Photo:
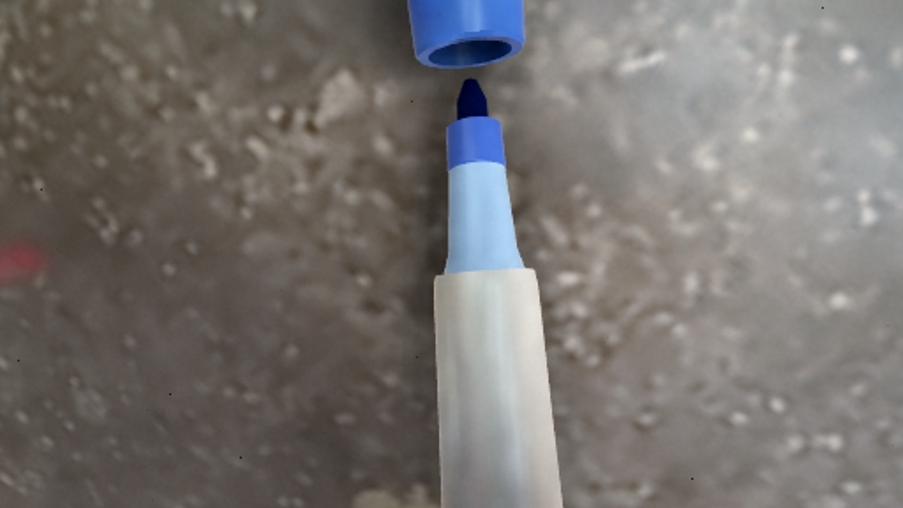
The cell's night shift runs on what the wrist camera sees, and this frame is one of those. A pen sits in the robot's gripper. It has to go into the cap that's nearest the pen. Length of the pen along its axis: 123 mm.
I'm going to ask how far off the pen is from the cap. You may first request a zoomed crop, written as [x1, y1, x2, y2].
[270, 0, 600, 330]
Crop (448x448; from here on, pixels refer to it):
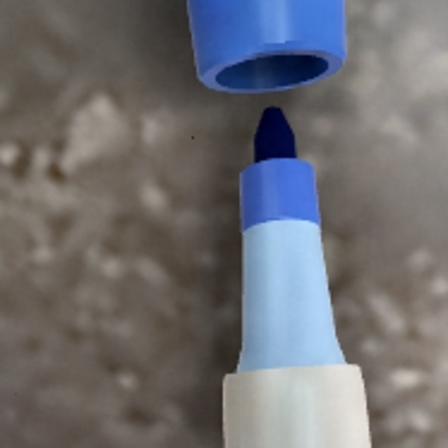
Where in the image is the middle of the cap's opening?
(271, 73)
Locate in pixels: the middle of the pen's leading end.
(272, 108)
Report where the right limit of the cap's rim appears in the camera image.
(329, 66)
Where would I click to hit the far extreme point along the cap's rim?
(272, 88)
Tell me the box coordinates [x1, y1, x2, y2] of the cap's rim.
[215, 54, 328, 89]
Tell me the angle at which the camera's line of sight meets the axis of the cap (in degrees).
75
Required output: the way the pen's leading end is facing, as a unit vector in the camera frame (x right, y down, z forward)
[-0.07, -0.99, 0.11]
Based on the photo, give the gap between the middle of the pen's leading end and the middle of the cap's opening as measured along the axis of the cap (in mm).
2.9
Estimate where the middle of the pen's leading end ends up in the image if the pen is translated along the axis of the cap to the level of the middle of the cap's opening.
(269, 78)
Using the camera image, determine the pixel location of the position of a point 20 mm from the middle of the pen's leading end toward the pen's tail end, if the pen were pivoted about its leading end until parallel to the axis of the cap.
(288, 300)
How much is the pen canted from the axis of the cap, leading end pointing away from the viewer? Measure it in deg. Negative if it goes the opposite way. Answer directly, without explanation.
16
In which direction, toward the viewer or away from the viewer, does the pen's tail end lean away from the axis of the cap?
Toward
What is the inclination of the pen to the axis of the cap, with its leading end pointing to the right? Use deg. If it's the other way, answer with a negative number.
1
